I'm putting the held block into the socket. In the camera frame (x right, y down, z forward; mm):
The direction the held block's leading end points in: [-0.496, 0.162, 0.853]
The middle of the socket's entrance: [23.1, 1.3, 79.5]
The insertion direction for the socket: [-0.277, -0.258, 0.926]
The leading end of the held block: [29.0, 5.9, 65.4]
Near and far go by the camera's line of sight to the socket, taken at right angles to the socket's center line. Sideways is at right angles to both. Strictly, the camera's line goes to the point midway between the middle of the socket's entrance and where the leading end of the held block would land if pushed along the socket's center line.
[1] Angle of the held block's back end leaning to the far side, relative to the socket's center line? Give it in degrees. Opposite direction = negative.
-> 3.5
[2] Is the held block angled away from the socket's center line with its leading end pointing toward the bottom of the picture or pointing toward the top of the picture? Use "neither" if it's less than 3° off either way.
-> Down
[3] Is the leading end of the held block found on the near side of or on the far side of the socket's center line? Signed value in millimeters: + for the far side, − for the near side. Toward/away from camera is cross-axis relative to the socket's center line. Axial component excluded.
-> 2
